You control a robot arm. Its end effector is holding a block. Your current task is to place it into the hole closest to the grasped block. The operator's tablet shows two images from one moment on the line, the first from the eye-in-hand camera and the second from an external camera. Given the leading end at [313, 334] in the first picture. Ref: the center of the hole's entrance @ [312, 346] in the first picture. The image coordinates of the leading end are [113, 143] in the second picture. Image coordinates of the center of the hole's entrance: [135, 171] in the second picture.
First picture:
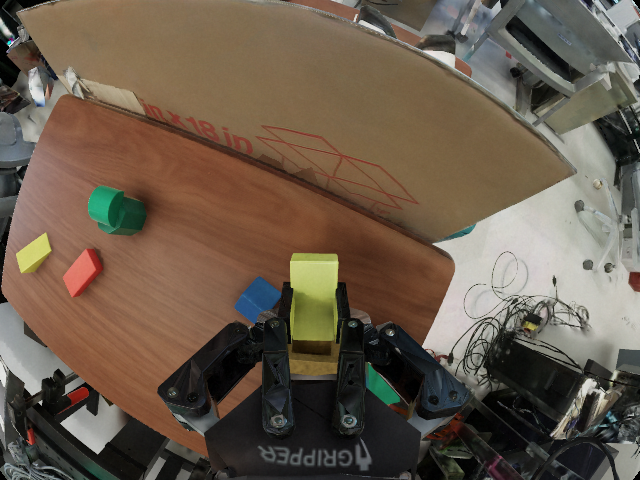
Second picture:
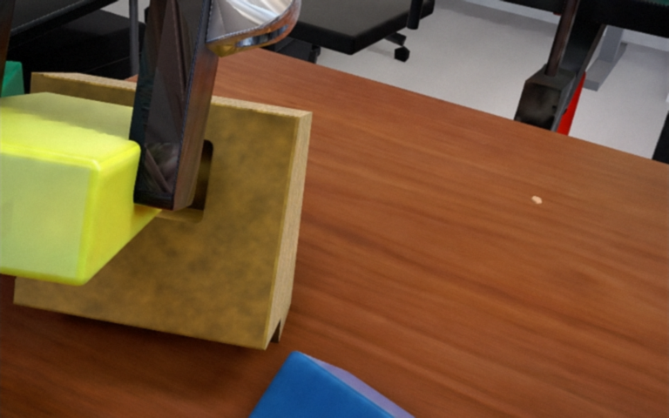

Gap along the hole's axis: 18 mm
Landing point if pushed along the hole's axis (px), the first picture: [311, 353]
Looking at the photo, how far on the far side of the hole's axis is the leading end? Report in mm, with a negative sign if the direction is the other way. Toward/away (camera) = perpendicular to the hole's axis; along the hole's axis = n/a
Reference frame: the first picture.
-8
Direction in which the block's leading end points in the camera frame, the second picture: [-0.01, -0.21, 0.98]
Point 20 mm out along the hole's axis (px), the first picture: [315, 326]
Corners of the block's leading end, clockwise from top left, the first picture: [294, 328], [333, 329], [334, 341], [292, 340]
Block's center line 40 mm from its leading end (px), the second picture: [31, 177]
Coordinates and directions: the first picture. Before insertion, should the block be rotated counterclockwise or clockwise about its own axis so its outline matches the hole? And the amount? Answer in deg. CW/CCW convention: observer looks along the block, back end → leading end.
Counterclockwise, 1°
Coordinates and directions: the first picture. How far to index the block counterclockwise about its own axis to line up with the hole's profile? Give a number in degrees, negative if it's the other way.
1
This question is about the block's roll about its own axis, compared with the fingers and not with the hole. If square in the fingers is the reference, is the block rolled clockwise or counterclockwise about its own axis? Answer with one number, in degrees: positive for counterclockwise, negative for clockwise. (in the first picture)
0
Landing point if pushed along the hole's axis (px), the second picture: [145, 135]
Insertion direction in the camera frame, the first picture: [-0.12, 0.95, 0.30]
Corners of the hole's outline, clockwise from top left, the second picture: [67, 116], [213, 141], [203, 225], [59, 199]
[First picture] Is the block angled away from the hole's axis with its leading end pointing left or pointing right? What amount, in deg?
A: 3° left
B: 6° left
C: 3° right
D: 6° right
D
